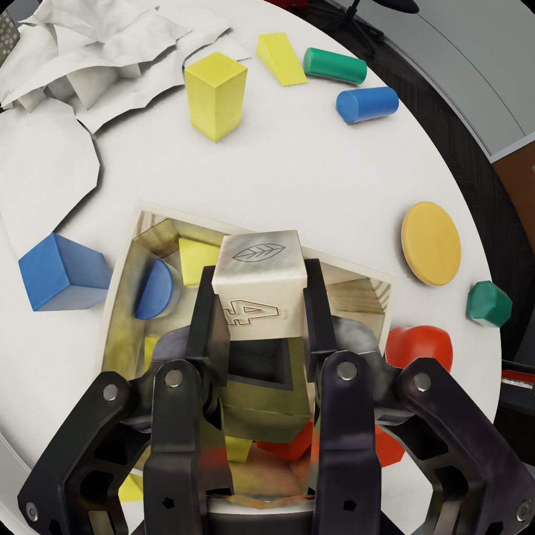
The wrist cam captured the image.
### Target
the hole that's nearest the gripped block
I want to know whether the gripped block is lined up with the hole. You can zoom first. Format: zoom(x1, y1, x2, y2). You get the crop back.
zoom(170, 250, 420, 500)
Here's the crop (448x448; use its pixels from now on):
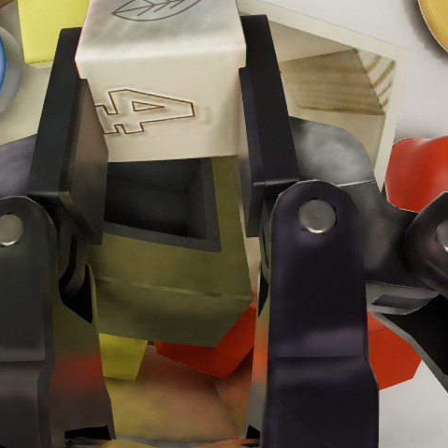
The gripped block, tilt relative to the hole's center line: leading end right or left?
right
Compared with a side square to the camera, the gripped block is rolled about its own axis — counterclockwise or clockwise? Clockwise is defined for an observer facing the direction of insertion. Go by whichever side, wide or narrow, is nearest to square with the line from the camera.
clockwise
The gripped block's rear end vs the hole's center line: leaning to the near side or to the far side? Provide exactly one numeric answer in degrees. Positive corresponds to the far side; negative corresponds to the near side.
-15
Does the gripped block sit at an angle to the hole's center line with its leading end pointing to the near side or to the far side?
far side
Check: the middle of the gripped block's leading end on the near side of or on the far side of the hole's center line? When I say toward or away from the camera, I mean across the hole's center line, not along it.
near side
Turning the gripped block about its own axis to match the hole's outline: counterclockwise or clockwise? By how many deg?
1° clockwise
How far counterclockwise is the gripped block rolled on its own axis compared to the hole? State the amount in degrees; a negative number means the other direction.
1
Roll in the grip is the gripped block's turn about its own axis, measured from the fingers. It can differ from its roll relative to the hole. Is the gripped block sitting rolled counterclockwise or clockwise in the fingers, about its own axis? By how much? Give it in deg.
1° counterclockwise
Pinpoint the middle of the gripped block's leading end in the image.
(172, 111)
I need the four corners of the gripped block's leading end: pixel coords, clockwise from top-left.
(116, 73), (229, 65), (244, 156), (104, 164)
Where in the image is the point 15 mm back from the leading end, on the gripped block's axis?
(166, 61)
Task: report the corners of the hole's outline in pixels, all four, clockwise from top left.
(94, 131), (200, 155), (207, 240), (76, 215)
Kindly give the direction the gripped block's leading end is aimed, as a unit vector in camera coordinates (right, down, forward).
[0.09, 0.81, 0.58]
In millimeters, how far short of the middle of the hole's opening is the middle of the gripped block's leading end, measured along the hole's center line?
25.6 mm
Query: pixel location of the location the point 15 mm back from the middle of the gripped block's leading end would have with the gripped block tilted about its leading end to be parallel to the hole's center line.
(192, 56)
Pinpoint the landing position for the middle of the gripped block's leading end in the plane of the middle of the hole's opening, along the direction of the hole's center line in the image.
(146, 186)
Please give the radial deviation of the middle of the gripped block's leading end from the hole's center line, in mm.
1.5
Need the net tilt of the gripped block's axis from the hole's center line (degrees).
24
